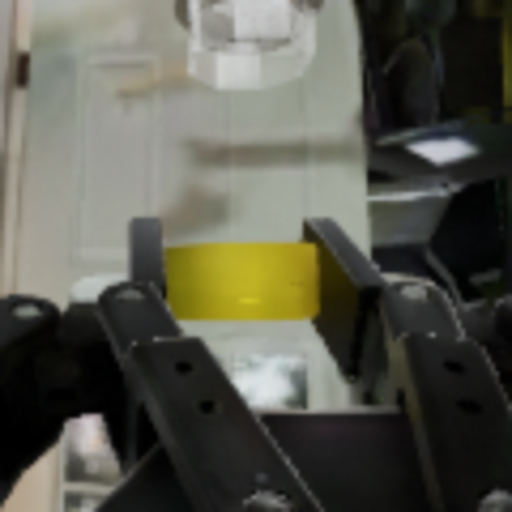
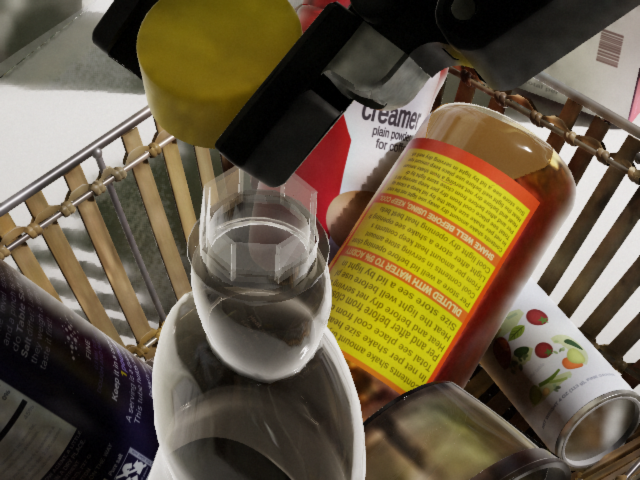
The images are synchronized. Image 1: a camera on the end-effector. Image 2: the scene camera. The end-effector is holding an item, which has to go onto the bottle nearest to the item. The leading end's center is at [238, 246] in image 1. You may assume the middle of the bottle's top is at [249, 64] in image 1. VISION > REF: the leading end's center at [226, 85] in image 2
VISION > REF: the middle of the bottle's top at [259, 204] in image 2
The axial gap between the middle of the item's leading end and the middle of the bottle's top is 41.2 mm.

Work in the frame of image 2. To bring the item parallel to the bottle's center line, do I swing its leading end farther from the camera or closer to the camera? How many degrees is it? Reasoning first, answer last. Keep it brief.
Leading end at [226, 85]
10 mm back along its center line: [222, 54]
If it were straight, that would be at [226, 49]
The difference has a component of 4.2 px closer to the camera
At about 3.17 px/mm, that's 4.2 / 3.17 = 1.3 mm
Its tail end leans asin(1.3 / 10) = 7° that way, so its leading end points farther from the camera
So: Closer, 7 deg
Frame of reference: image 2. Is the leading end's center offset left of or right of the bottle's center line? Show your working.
Leading end at [226, 85], bottle at [259, 204]
Gap along the axis ≈ 41.2 mm
Pushed straight on, it lands at [228, 217]
Its miss has a component of 31.1 px left
Scale that way ≈ 4.25 px/mm
Offset = 31.1 / 4.25 = 7.3 mm
So: Left
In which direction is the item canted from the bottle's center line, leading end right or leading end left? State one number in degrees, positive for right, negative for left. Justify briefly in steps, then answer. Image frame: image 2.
Leading end at [226, 85]
10 mm back along its center line: [222, 54]
If it were straight, that would be at [226, 49]
The difference has a component of 4.2 px left
At about 4.85 px/mm, that's 4.2 / 4.85 = 0.9 mm
Its tail end leans asin(0.9 / 10) = 5° that way, so its leading end points right
So: 5
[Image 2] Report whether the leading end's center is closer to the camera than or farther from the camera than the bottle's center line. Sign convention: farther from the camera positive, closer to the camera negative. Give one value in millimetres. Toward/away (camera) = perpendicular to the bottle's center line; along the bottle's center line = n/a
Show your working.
Image 2: leading end at [226, 85], bottle at [259, 204]
Image 1: leading end at [238, 246], bottle at [249, 64]
Let g be the gap along the axis, d the offset away from image 2's camera, and s the offset to the right in image 2
s ≈ -7.3 mm
In image 2 it looks 25.1 mm out along the axis: 0.69 g + 0.73 d + 0.01 s = 25.1
In image 1 it looks 40.3 mm out along the axis: 0.89 g - 0.36 d - 0.27 s = 40.3
Solving: g = 41.2 mm, d = -4.5 mm
So: -4.5
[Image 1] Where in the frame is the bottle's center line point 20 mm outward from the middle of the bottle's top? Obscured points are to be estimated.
[251, 146]
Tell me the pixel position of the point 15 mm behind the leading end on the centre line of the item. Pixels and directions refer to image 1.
[240, 312]
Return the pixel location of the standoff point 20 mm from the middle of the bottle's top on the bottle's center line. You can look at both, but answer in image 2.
[260, 143]
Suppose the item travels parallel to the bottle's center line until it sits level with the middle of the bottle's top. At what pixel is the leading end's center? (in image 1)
[236, 80]
